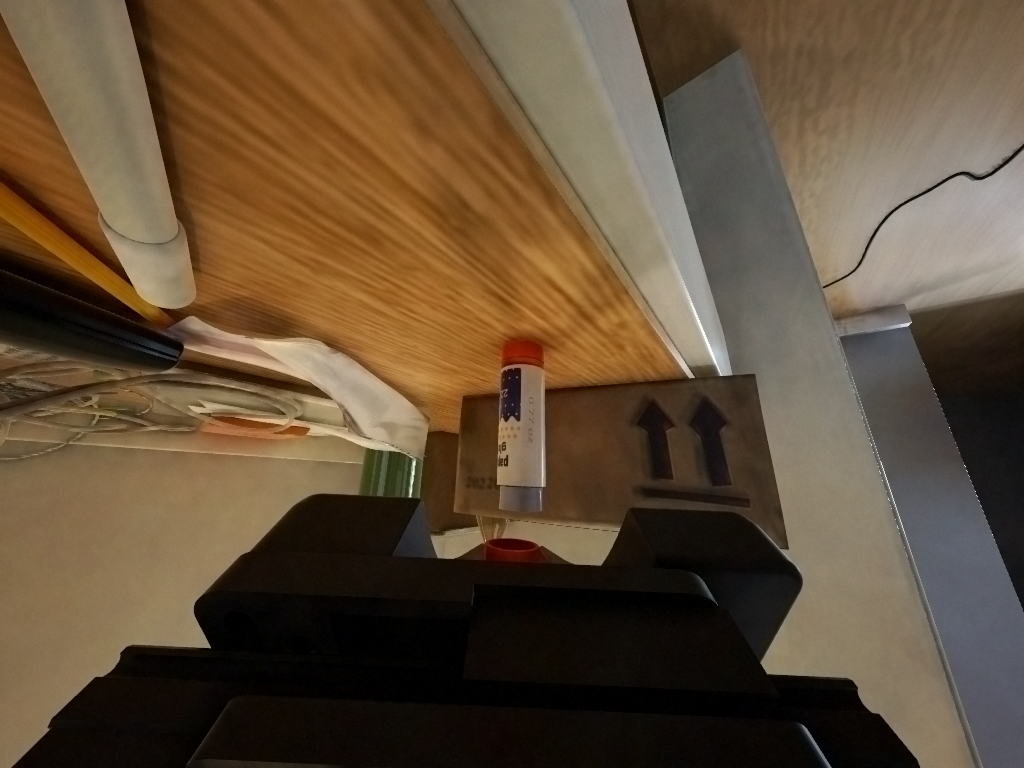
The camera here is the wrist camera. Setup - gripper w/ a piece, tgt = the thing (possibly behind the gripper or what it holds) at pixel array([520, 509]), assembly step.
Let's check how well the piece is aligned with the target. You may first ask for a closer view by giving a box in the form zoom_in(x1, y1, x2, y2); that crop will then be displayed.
zoom_in(460, 490, 570, 600)
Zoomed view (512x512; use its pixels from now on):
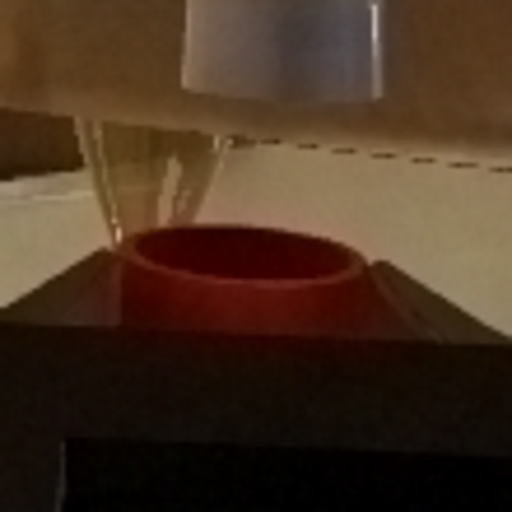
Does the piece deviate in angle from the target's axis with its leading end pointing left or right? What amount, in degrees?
Right, 1°
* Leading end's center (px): [243, 251]
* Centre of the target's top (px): [282, 90]
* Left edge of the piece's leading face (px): [117, 242]
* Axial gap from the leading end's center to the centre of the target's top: 16 mm
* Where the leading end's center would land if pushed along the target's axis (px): [249, 89]
